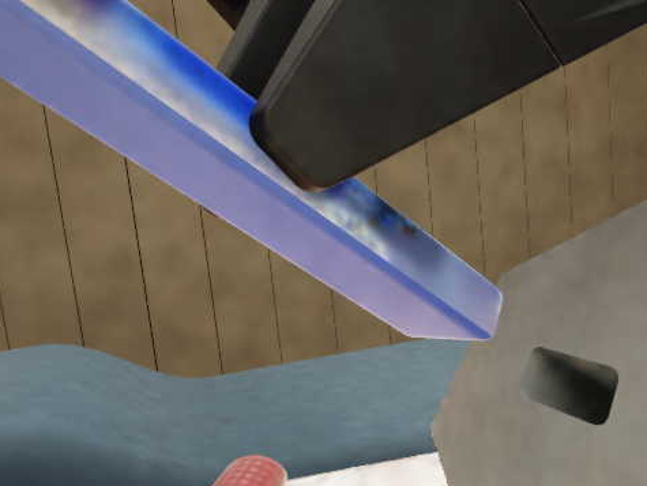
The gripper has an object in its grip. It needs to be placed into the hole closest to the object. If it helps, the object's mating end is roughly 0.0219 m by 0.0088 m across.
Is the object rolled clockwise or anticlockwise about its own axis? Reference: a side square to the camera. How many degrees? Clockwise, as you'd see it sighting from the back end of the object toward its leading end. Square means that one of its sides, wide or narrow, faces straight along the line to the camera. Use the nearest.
anticlockwise, 22°

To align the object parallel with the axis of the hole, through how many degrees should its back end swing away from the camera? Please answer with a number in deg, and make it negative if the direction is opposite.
5

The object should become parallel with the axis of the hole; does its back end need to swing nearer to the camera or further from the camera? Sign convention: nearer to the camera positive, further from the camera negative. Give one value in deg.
-5

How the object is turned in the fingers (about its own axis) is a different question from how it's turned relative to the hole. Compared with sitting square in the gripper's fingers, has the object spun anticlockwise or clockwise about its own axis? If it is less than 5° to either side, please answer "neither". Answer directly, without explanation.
neither

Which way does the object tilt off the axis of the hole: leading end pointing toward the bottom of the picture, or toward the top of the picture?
down

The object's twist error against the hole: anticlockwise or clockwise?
The twist error is anticlockwise.

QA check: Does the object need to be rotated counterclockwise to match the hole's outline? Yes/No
No

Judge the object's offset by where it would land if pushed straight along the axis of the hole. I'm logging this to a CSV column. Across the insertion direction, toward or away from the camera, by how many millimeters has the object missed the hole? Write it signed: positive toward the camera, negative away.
-3

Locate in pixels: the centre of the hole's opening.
[565, 382]

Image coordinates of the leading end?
[457, 317]

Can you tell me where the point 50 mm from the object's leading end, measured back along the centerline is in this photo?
[177, 123]

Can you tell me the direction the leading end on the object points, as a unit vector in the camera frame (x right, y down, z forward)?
[0.71, 0.48, 0.52]

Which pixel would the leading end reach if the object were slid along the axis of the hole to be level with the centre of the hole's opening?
[555, 373]

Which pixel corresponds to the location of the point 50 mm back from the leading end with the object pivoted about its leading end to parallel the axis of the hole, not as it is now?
[157, 148]
